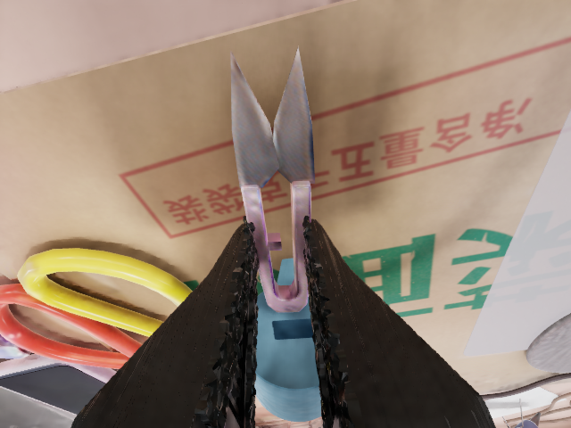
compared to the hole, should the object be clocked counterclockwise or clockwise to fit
counterclockwise
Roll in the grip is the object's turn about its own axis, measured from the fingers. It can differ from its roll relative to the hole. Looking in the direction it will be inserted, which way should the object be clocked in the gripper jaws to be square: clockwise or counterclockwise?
Counterclockwise
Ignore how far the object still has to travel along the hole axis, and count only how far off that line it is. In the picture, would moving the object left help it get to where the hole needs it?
No
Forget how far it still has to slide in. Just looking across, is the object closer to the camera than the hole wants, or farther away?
farther away
